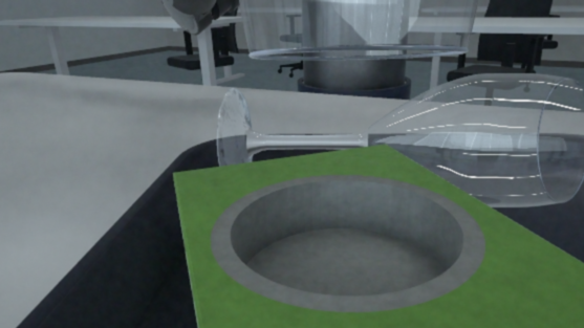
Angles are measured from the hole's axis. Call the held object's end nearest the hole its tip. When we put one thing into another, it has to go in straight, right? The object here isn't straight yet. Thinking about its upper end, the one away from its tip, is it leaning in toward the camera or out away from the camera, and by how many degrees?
Out away from the camera, 9 degrees.
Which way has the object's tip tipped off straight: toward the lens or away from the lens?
Toward the lens, by 9°.
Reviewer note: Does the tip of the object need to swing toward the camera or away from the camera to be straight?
The tip needs to swing 9° away from the camera.
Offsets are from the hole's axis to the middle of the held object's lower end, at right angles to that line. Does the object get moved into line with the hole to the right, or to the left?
left
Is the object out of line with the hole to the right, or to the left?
right
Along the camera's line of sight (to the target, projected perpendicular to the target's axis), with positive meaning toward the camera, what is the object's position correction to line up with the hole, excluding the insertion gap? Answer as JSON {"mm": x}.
{"mm": 17.5}
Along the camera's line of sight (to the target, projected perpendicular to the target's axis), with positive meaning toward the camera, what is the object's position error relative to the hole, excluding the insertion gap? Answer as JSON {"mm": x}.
{"mm": -17.5}
